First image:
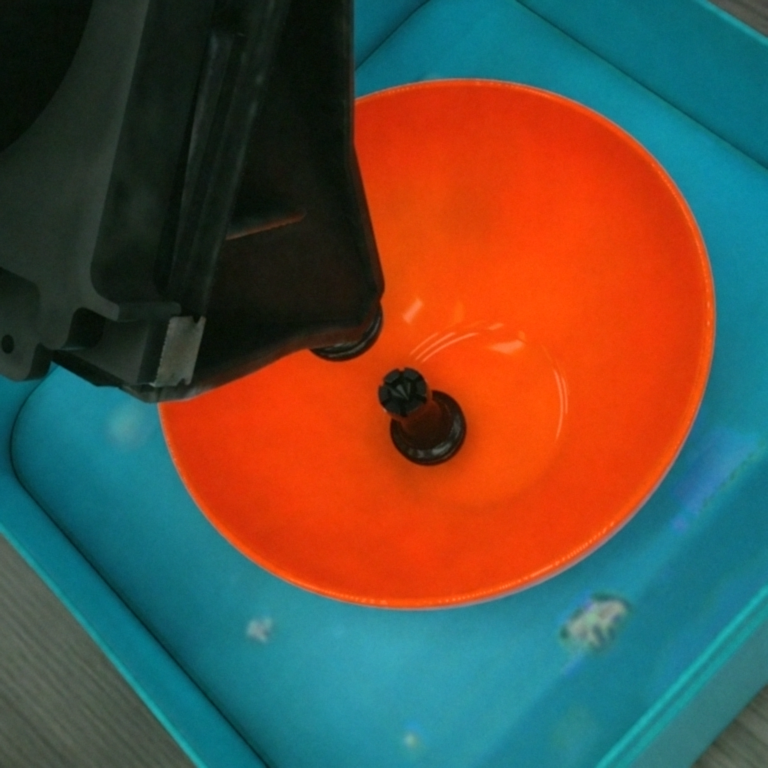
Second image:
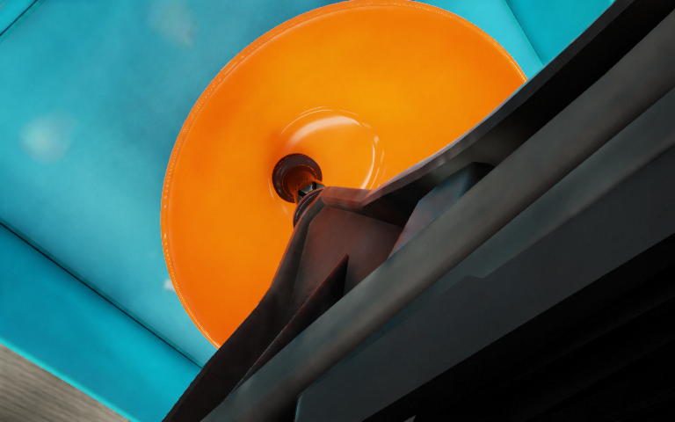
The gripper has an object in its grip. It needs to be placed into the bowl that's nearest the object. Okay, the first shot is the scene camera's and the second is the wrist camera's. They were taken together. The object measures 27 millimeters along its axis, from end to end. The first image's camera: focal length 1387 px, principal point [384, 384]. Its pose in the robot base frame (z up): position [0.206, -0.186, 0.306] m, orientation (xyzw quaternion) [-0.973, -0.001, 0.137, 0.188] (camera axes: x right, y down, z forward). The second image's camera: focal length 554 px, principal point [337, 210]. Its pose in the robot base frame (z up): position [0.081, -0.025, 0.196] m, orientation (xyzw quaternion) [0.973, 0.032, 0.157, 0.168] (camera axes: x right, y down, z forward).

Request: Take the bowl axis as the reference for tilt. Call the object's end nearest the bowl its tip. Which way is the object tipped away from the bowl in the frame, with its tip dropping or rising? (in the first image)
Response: dropping

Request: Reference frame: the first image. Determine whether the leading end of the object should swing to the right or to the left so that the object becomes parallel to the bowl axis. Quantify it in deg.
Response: right, 1 deg
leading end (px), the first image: [343, 325]
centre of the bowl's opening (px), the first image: [420, 323]
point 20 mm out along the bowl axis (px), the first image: [394, 279]
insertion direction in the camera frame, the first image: [0.27, 0.37, 0.89]
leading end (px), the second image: [323, 218]
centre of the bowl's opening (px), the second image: [376, 218]
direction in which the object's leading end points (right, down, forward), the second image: [-0.32, -0.27, 0.91]
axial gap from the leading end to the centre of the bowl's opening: 1.0 mm
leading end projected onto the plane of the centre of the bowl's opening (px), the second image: [322, 217]
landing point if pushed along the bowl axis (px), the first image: [344, 327]
